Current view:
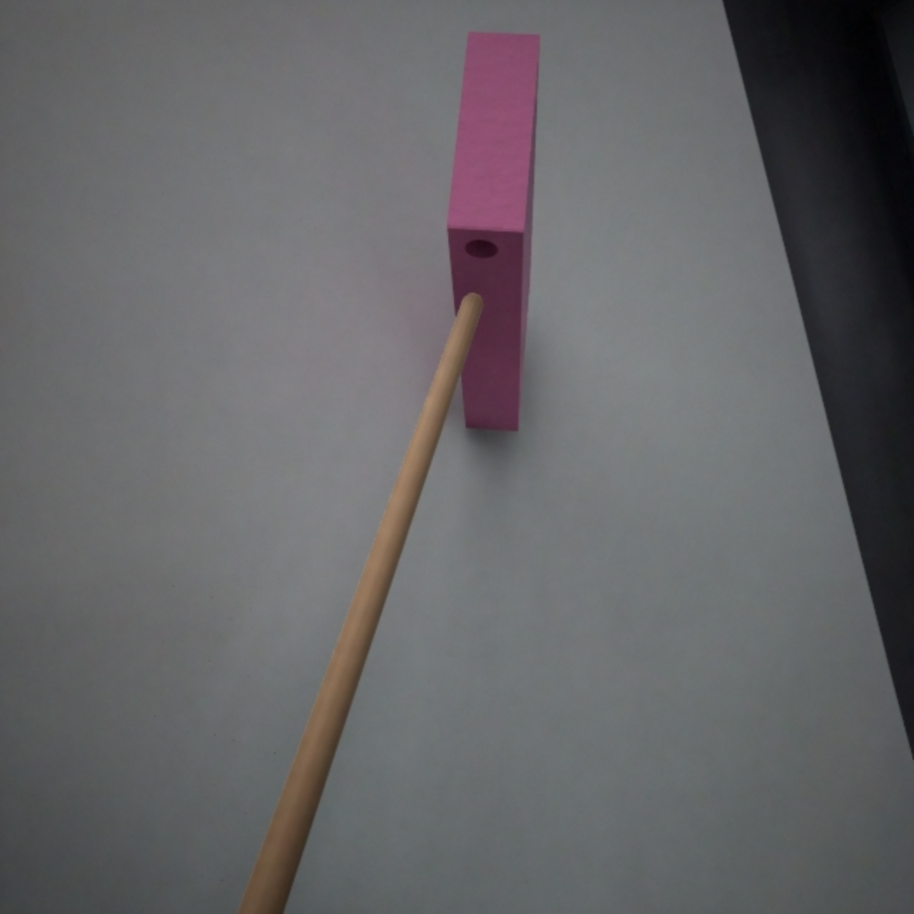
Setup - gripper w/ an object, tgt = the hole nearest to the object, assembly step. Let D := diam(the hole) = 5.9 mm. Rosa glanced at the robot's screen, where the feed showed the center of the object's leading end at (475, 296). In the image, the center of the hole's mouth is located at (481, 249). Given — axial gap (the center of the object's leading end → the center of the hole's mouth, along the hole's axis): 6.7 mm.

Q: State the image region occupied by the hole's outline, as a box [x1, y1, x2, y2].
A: [464, 239, 497, 258]

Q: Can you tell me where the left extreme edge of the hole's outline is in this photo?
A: (464, 247)

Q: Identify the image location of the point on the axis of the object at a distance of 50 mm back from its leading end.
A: (390, 539)

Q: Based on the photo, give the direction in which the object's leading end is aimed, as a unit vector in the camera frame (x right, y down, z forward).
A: [0.27, -0.84, 0.48]

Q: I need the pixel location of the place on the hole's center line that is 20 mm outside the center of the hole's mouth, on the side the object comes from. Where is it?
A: (471, 350)

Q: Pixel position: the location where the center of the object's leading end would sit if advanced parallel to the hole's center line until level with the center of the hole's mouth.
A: (478, 263)

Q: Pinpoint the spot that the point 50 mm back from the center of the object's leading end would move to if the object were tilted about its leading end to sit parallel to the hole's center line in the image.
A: (449, 565)

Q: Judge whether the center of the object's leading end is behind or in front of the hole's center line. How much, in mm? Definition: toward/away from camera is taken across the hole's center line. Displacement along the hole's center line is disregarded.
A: Behind, 5.0 mm

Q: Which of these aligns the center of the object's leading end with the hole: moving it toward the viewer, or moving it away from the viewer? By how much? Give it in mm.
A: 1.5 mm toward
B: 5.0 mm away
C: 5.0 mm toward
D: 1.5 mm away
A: C

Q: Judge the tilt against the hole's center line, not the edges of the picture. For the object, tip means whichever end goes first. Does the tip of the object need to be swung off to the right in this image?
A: No.

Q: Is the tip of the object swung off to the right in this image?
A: Yes.

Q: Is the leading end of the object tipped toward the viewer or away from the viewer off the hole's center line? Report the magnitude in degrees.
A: Away, 8.3°

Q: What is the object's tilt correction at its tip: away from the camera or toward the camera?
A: The tip needs 8.3° toward the camera.

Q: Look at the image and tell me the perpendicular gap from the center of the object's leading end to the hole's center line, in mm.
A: 5.0 mm
